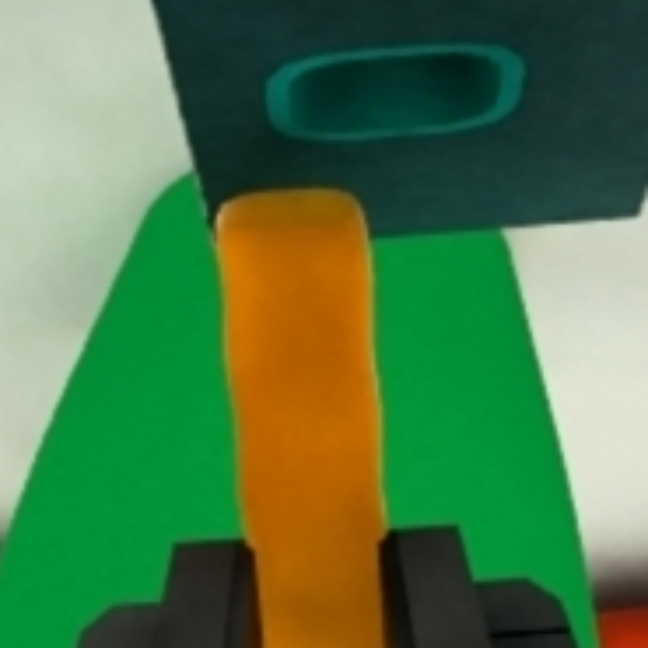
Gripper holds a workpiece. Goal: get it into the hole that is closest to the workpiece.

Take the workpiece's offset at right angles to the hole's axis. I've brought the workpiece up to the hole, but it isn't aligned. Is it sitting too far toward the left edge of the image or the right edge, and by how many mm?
The left edge, 8 mm
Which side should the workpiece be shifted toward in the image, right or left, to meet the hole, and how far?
Right, 8 mm
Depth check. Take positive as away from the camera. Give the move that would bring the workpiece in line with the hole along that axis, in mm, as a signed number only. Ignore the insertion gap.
-4
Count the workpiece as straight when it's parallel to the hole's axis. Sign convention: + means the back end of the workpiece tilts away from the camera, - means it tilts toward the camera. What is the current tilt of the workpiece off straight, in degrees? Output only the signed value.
+40
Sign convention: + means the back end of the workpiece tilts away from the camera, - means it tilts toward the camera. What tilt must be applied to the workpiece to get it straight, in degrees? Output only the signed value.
-40
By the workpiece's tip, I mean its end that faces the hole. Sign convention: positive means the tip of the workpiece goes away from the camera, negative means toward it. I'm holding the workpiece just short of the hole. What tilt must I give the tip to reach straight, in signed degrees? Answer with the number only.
40
